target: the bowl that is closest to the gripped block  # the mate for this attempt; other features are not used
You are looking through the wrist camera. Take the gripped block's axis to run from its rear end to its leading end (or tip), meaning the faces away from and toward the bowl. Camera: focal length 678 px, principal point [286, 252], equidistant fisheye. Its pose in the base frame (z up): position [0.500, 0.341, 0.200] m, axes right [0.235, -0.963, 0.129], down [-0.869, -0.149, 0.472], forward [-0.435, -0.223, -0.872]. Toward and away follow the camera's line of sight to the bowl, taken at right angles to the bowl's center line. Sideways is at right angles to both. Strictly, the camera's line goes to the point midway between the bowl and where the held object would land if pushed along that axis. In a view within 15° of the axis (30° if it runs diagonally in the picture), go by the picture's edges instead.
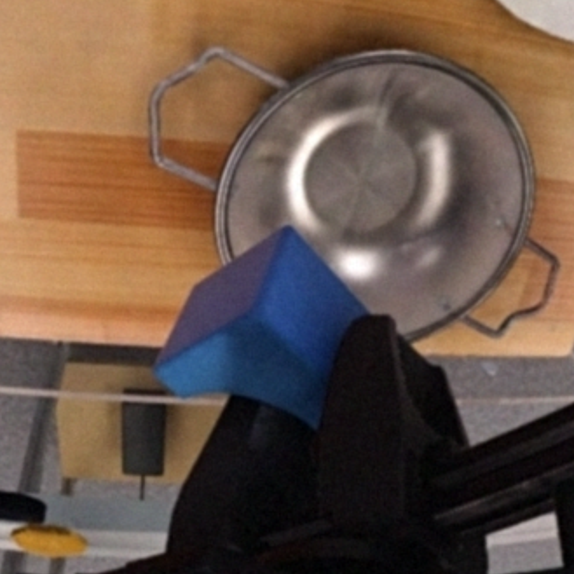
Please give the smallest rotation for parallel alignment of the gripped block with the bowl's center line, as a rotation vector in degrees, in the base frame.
[16, 9, 0]
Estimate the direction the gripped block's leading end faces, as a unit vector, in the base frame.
[0.15, -0.28, -0.95]
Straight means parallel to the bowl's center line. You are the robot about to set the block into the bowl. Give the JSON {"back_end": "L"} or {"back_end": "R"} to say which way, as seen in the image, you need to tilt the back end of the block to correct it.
{"back_end": "R"}
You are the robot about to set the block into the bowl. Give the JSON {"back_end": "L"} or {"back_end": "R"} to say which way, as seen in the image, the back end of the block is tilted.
{"back_end": "L"}
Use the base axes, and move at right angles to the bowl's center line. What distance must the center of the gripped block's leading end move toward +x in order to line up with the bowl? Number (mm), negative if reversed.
15
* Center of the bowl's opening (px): [384, 217]
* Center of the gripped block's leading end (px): [323, 343]
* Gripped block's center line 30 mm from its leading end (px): [301, 440]
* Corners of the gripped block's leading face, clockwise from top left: [190, 285], [289, 219], [447, 396], [348, 440]
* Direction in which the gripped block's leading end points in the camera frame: [0.18, -0.54, 0.82]
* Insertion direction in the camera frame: [-0.13, -0.47, 0.87]
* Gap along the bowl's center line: 46 mm
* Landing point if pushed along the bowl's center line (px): [295, 250]
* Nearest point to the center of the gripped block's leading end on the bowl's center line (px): [434, 302]
